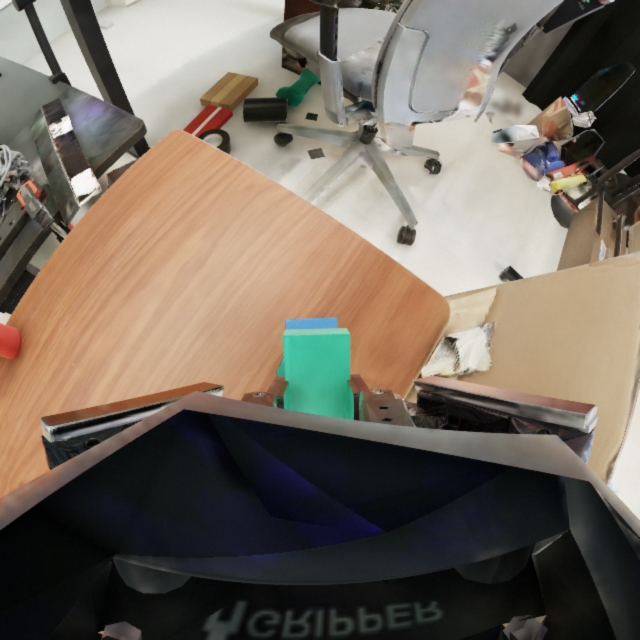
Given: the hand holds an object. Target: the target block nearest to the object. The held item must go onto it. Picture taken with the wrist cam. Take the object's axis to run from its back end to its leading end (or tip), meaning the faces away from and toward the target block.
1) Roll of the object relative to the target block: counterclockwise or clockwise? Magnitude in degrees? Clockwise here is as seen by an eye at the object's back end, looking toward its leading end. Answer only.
0°

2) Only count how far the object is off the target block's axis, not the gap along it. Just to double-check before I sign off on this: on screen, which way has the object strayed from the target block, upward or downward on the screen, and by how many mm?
Downward, 10.6 mm

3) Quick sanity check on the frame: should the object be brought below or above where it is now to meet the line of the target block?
Above

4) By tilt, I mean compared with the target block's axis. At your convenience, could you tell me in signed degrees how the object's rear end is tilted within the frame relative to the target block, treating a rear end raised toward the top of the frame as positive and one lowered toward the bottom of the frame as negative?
-21°

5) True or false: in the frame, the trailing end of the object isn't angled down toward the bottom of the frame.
False

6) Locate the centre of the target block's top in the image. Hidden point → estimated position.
[314, 372]

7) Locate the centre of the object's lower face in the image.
[317, 391]

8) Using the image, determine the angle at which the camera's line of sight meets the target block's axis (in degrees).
7

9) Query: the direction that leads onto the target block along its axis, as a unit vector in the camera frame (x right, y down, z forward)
[-0.11, 0.23, 0.97]

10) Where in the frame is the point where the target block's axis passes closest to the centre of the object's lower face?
[317, 369]

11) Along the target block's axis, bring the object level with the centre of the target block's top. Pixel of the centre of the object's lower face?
[314, 391]
